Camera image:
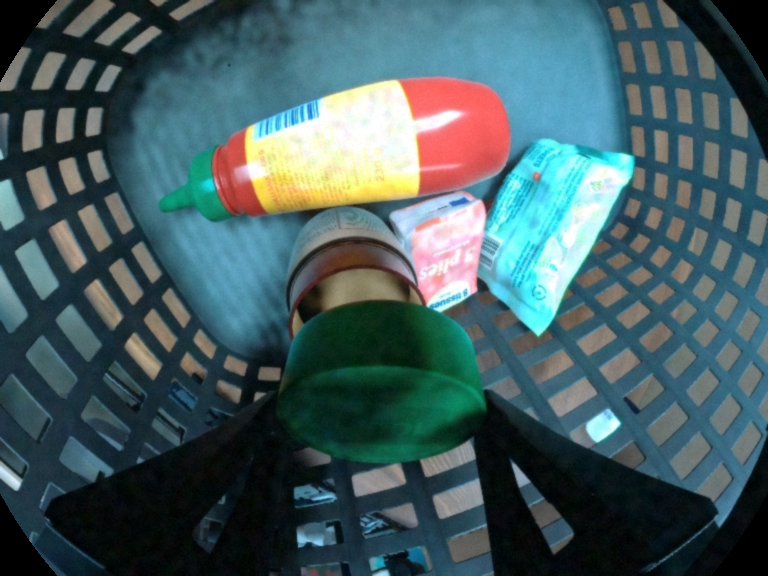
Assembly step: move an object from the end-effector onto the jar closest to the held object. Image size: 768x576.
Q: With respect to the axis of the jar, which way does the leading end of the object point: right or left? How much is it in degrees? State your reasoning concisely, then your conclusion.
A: Leading end at (381, 370)
20 mm back along its center line: (381, 418)
If it were straight, that would be at (393, 413)
The difference has a component of 13.6 px left
At about 3.13 px/mm, that's 13.6 / 3.13 = 4.3 mm
Its rear end leans asin(4.3 / 20) = 12° that way, so its leading end points right
Answer: 12° right
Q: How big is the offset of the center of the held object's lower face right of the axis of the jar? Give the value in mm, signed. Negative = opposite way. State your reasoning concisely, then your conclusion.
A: Leading end at (381, 370), jar at (359, 329)
Gap along the axis ≈ 22.8 mm
Pushed straight on, it lands at (371, 332)
Its miss has a component of 10.8 px right
Scale that way ≈ 2.39 px/mm
Offset = 10.8 / 2.39 = 4.5 mm
Answer: 4.5
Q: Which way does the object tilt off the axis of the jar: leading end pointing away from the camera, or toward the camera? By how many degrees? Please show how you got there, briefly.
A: If it were straight, the object would be seen about 46° from end-on
It's seen about 53° from end-on
Its rear end leans 53 - 46 = 7° away from the camera, so its leading end points toward the camera
Answer: 7° toward
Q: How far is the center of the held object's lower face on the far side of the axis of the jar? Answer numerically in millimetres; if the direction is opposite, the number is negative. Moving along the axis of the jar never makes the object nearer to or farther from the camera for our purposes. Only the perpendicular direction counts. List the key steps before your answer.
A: Leading end at (381, 370), jar at (359, 329)
Gap along the axis ≈ 22.8 mm
Pushed straight on, it lands at (371, 332)
Its miss has a component of 6.1 px away from the camera
Scale that way ≈ 1.87 px/mm
Offset = 6.1 / 1.87 = 3.3 mm
Answer: 3.3
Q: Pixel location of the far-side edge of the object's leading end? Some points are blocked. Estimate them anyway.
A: (393, 414)
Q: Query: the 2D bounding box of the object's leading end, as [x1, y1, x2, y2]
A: [289, 298, 474, 414]
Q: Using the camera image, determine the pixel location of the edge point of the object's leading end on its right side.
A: (474, 361)
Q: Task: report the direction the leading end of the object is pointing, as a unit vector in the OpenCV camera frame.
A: [0.01, -0.60, 0.80]
